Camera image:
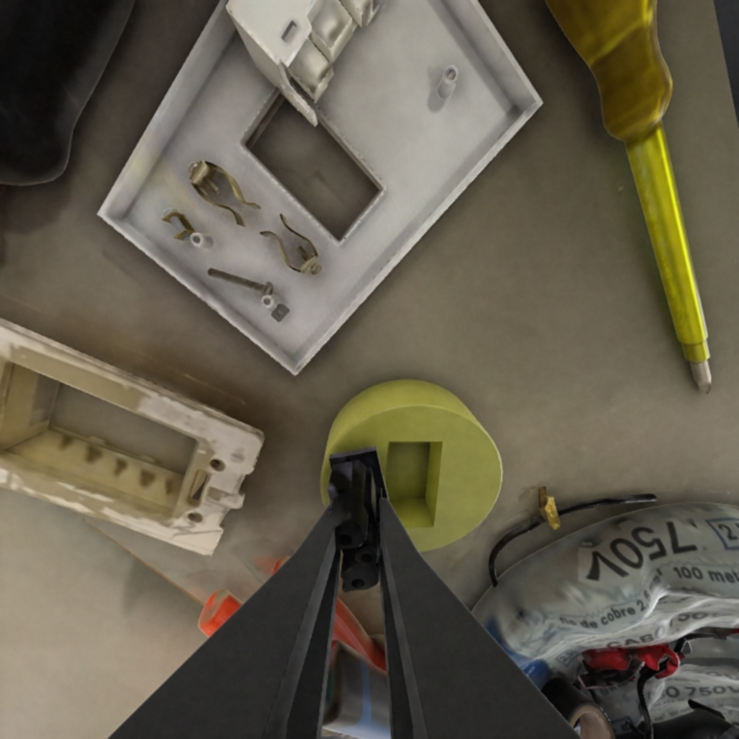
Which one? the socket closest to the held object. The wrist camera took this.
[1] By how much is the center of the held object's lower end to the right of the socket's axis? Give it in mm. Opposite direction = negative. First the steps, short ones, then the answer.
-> Leading end at (363, 491), socket at (411, 487)
Gap along the axis ≈ 1.1 mm
Pushed straight in, it lands at (363, 489)
Its miss has a component of 48.6 px to the left
Scale that way ≈ 2.47 px/mm
Offset = 48.6 / 2.47 = 19.7 mm
Final answer: -19.7
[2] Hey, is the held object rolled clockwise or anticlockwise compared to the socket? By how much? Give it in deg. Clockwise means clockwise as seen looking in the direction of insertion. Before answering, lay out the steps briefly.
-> Across its leading end, its midline runs from (340, 495) to (386, 487)
Matched to the socket, that would run from (339, 491) to (386, 491)
So it's rolled about 12° anticlockwise
Final answer: Anticlockwise, 12°
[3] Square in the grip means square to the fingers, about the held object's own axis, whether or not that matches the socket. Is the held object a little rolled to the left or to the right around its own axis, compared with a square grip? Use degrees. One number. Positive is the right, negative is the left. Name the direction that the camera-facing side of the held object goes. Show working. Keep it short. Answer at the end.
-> Across its leading end, its midline runs from (340, 495) to (386, 487)
Square in the fingers, that would run from (339, 491) to (386, 490)
So it's rolled about 12° to the left
Final answer: -12
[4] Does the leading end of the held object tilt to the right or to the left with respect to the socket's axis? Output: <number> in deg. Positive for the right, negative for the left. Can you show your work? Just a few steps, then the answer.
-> Leading end at (363, 491)
20 mm back along its center line: (363, 536)
If it were straight, that would be at (363, 536)
The difference has a component of 0.0 px to the right
At about 3.02 px/mm, that's 0.0 / 3.02 = 0.0 mm
Its tail end leans asin(0.0 / 20) = 0° that way
Final answer: 0
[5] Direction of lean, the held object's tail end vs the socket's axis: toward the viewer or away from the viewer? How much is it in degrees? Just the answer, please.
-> Away, 1°
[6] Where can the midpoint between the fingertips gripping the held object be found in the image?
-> (360, 511)
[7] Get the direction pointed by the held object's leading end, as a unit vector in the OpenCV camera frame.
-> [-0.03, -0.33, 0.94]
